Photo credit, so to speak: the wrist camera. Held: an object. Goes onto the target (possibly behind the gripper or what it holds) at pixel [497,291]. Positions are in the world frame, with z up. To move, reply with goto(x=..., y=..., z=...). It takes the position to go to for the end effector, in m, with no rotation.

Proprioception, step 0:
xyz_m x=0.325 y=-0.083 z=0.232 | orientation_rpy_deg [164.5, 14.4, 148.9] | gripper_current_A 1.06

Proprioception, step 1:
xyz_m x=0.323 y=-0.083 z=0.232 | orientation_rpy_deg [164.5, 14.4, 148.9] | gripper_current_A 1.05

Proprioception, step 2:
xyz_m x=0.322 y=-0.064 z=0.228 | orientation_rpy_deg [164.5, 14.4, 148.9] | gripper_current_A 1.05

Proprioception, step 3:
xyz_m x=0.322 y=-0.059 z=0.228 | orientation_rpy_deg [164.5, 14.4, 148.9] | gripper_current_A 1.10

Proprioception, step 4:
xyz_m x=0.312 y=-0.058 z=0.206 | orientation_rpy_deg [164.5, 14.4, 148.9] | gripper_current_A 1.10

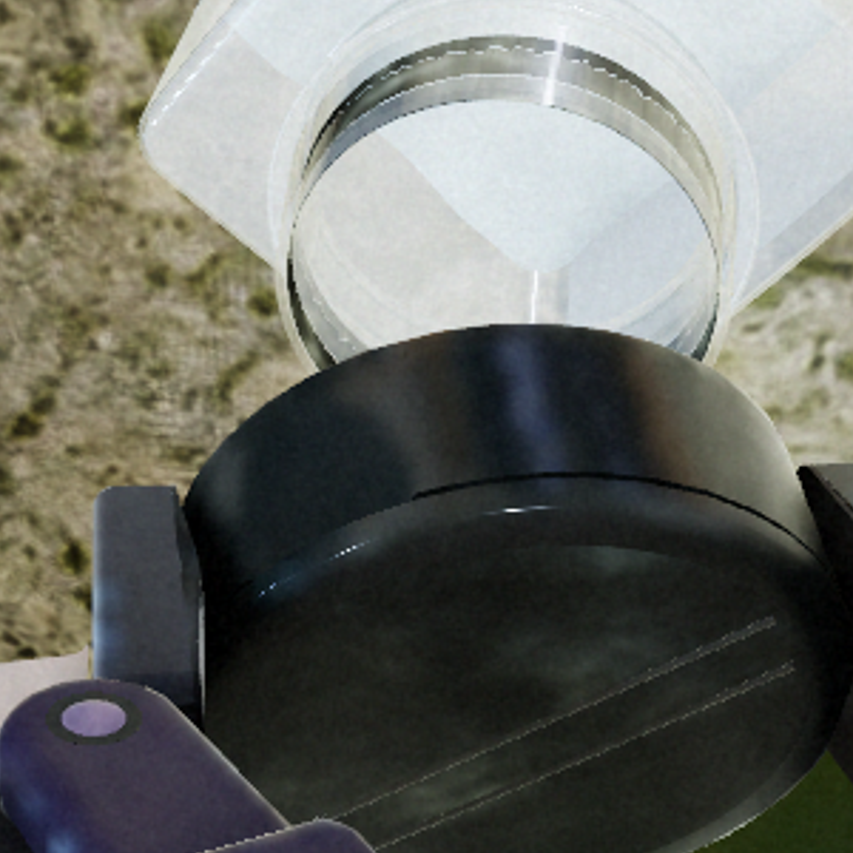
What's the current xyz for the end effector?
x=0.312 y=-0.058 z=0.206
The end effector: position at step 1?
x=0.323 y=-0.083 z=0.232
